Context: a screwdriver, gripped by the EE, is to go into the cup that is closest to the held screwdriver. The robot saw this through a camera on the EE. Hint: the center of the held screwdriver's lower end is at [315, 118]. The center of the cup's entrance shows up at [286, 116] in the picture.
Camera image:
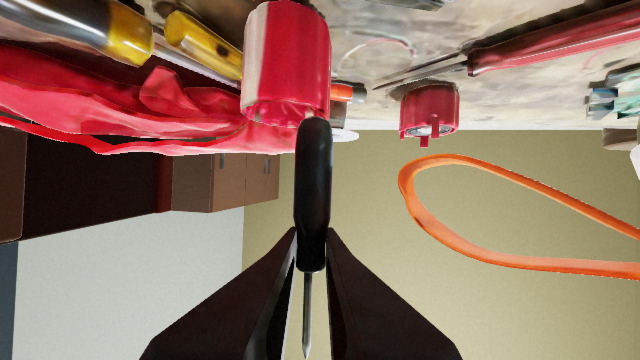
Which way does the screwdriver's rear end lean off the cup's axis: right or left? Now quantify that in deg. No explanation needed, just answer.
0°

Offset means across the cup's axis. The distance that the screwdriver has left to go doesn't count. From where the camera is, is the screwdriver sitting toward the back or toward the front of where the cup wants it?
front

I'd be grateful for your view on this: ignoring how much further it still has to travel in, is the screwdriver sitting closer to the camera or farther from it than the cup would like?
closer
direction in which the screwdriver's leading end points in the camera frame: [0.03, -1.00, 0.02]
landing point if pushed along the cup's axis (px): [315, 113]
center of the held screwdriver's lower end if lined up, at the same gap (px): [285, 121]
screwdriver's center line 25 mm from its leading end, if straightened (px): [313, 164]
